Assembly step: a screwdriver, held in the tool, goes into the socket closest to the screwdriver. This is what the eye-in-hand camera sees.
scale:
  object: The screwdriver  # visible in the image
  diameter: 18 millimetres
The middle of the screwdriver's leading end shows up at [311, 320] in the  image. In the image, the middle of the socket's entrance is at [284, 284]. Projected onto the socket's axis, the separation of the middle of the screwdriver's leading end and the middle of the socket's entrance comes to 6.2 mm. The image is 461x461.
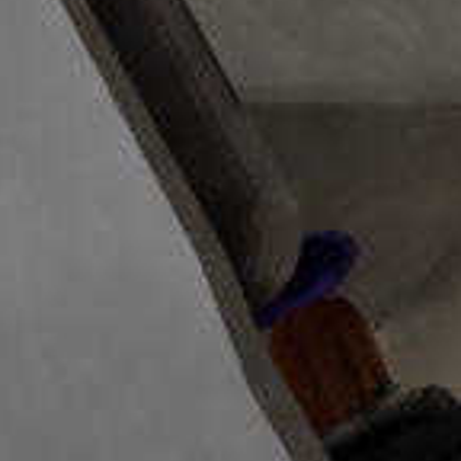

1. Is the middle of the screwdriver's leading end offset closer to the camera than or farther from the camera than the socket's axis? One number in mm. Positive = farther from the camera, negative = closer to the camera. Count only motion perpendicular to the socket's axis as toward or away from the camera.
4.3
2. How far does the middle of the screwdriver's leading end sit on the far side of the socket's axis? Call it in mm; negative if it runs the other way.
4.3
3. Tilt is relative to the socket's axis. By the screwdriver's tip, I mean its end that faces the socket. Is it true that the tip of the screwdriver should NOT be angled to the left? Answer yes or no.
no
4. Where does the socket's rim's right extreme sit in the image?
[346, 247]
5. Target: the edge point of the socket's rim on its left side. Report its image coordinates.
[222, 321]
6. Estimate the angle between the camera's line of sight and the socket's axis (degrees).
64
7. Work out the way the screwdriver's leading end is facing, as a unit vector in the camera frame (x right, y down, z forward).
[-0.36, -0.83, 0.42]
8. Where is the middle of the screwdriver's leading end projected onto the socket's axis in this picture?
[301, 313]
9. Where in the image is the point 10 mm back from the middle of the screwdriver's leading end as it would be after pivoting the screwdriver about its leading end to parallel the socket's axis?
[340, 369]
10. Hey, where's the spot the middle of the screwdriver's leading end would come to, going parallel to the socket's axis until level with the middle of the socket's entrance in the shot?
[294, 291]
